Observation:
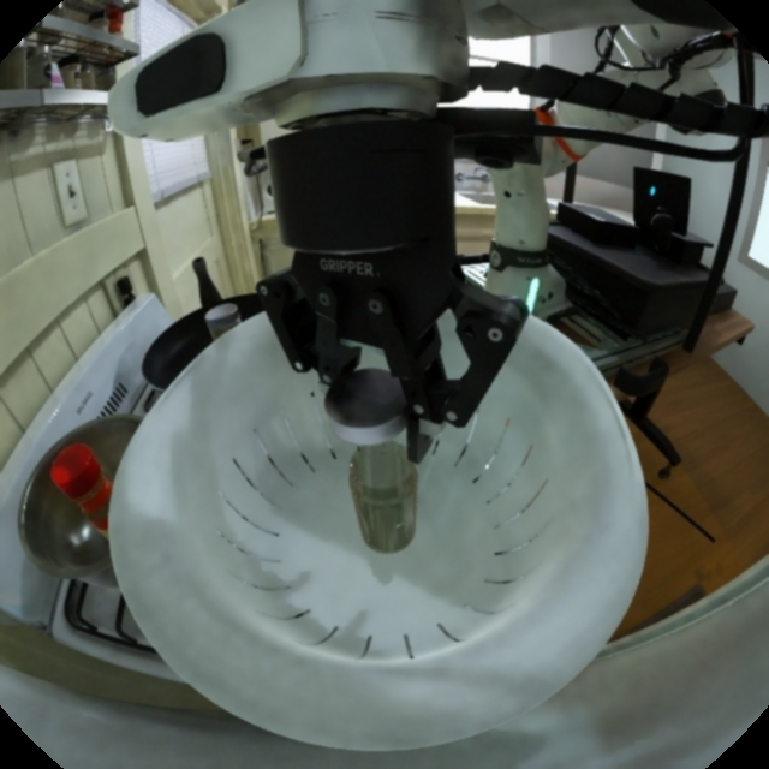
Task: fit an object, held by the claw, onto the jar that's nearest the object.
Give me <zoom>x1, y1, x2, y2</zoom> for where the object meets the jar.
<zoom>260, 350, 450, 540</zoom>
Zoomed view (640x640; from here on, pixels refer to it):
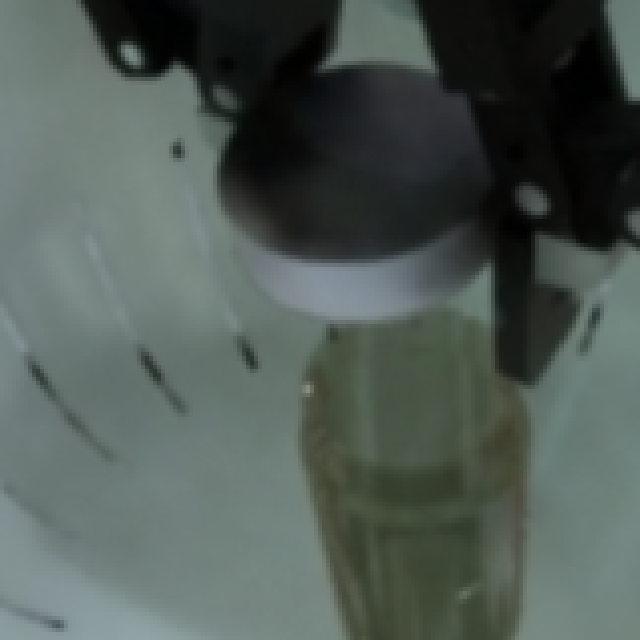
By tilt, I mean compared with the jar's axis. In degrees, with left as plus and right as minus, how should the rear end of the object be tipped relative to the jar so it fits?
-3°
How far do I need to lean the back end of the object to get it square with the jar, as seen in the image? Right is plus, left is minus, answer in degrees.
3°
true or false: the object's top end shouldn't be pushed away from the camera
false
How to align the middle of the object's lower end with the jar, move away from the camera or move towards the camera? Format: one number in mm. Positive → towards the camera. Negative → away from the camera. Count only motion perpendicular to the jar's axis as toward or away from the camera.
8.1
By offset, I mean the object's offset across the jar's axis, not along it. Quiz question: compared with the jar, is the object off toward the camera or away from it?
Away from it
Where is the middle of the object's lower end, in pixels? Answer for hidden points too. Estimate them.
(369, 214)
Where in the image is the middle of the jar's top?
(410, 382)
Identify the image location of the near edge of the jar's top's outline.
(420, 475)
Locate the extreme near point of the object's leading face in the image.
(379, 325)
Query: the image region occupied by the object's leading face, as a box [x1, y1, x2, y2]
[233, 119, 509, 327]
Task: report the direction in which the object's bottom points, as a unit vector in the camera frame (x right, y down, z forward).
[0.10, 0.74, 0.67]
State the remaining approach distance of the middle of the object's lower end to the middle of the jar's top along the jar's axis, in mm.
33.9 mm
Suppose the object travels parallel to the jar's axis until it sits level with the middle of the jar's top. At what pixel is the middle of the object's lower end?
(384, 349)
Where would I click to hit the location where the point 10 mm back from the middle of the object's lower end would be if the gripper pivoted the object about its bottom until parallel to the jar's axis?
(364, 168)
